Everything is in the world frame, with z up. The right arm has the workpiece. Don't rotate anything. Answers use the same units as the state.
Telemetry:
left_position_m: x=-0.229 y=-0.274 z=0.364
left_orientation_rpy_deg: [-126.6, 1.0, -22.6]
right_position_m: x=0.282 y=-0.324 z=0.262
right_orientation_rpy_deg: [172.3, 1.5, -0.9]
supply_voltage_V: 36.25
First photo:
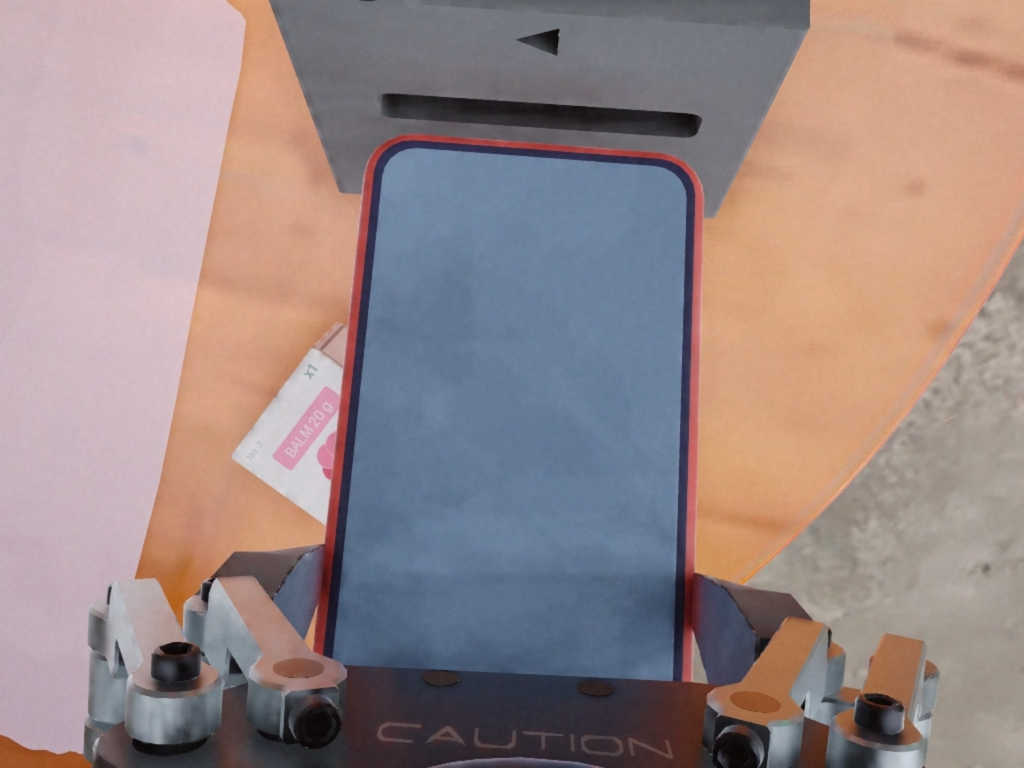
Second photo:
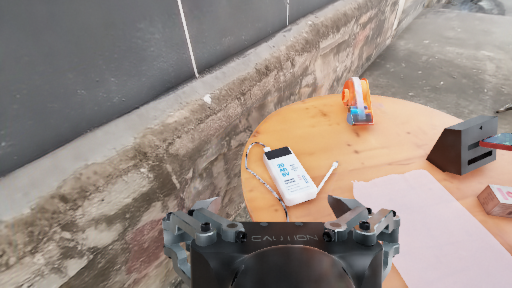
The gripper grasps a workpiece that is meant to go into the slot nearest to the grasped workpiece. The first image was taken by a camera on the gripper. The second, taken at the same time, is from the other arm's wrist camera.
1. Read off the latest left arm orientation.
[-126.6, 1.0, -22.6]
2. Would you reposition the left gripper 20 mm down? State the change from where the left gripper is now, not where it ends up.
x=0.000 y=0.000 z=-0.020
